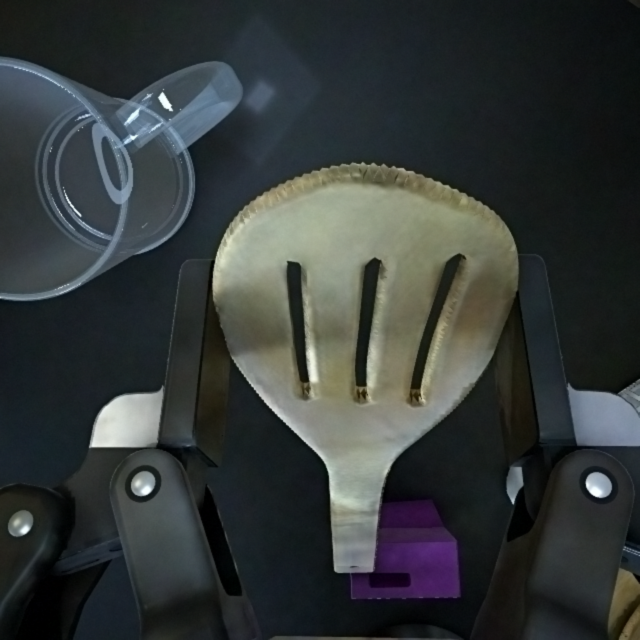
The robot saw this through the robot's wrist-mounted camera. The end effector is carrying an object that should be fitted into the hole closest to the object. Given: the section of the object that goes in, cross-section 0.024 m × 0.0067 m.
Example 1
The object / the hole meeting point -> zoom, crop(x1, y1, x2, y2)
crop(300, 470, 470, 640)
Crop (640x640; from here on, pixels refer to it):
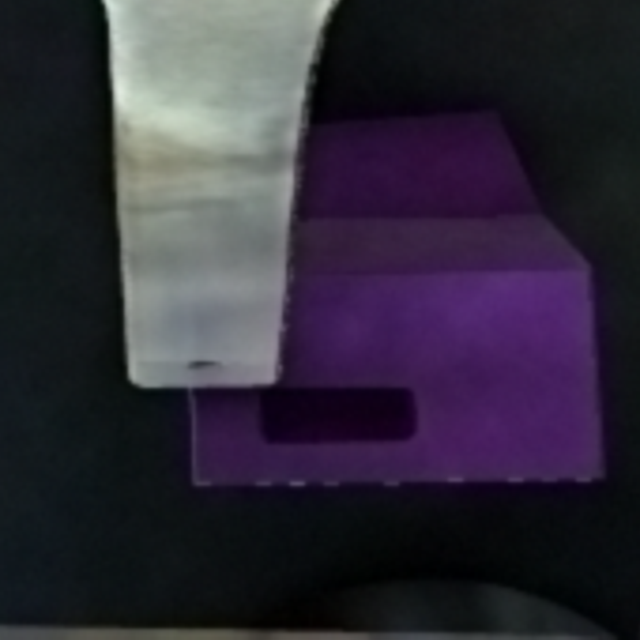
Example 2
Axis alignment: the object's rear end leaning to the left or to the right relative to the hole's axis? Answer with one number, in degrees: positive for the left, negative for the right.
-1
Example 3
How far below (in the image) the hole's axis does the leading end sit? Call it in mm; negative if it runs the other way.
-7.9
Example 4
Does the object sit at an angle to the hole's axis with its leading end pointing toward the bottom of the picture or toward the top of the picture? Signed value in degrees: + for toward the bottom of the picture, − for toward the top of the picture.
24
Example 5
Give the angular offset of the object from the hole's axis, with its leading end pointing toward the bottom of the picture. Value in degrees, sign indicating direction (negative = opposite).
24
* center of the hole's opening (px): (336, 415)
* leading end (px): (203, 366)
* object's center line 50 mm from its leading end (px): (209, 295)
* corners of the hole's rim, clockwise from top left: (255, 389), (415, 387), (418, 441), (257, 443)
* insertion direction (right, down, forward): [0.05, 0.18, 0.98]
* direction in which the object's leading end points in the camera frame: [0.03, 0.56, 0.83]
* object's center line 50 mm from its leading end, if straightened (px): (207, 458)
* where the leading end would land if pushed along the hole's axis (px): (202, 361)
